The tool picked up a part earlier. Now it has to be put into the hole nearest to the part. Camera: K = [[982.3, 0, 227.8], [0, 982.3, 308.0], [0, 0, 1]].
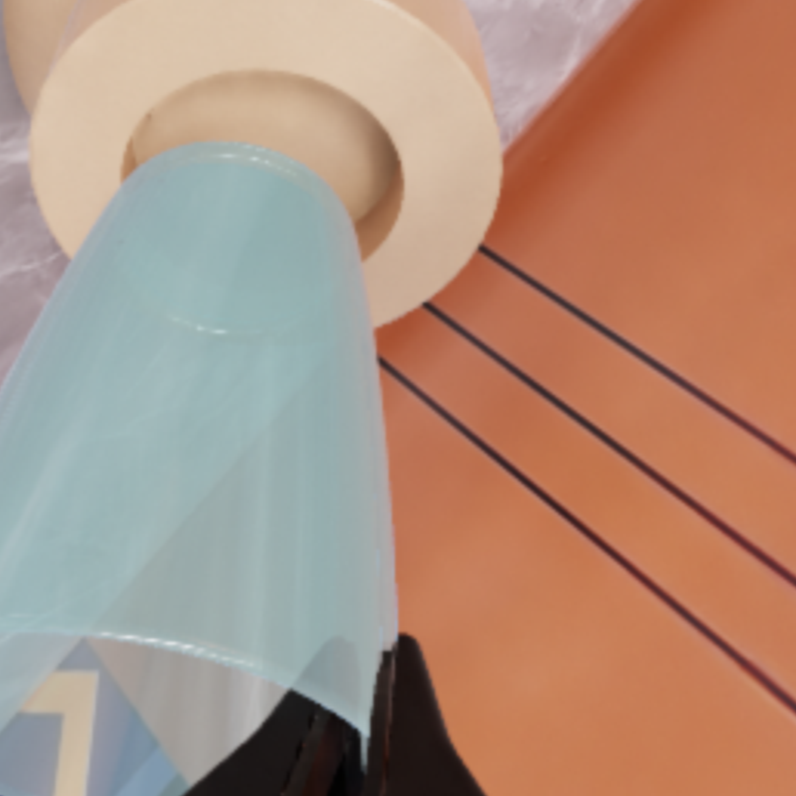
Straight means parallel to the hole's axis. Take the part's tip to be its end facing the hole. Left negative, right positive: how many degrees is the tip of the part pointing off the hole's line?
3°
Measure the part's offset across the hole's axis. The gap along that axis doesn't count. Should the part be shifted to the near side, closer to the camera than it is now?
Yes
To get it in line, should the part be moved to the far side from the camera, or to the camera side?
To the camera side, 7 mm.
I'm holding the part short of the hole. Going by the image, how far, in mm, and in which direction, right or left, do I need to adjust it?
5 mm, right
